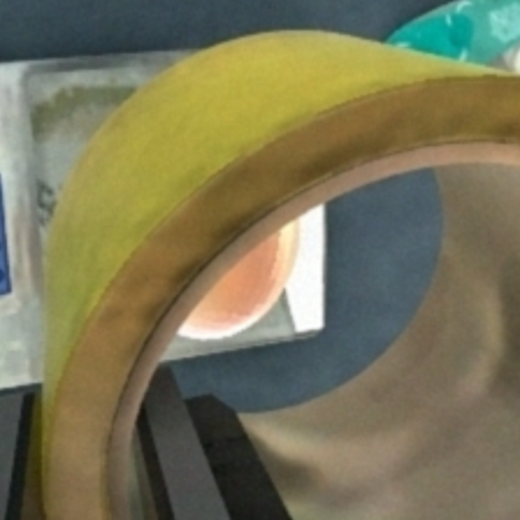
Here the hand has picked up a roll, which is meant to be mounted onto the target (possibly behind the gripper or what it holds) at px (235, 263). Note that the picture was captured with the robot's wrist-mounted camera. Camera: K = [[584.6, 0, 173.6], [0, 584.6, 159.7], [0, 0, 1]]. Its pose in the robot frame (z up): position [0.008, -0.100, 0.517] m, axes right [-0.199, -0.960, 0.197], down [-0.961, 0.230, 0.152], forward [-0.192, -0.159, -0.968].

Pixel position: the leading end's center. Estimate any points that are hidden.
(278,262)

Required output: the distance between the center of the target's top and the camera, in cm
14.8 cm

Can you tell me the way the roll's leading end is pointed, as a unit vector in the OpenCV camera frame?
[-0.20, -0.31, 0.93]

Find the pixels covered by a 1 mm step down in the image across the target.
3.9

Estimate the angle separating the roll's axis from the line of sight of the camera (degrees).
35°

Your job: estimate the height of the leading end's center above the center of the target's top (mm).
14.9 mm

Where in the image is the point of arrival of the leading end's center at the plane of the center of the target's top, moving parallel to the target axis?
(256,243)

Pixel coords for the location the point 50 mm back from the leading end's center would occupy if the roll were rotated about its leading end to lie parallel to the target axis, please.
(410,377)

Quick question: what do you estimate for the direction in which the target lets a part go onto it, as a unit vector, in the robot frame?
[0.00, 0.00, -1.00]

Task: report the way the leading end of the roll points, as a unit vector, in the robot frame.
[0.16, -0.03, -0.99]

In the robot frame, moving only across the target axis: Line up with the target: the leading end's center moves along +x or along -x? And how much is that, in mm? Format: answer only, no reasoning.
-x, 3.7 mm

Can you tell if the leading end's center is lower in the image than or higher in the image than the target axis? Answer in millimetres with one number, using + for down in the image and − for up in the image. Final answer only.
-4.9

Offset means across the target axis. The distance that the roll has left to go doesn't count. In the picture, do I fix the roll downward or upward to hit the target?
Fix it downward in the picture.

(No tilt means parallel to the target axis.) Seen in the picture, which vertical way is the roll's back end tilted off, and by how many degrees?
Down, 9°

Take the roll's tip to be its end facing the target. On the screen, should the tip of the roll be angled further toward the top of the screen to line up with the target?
No
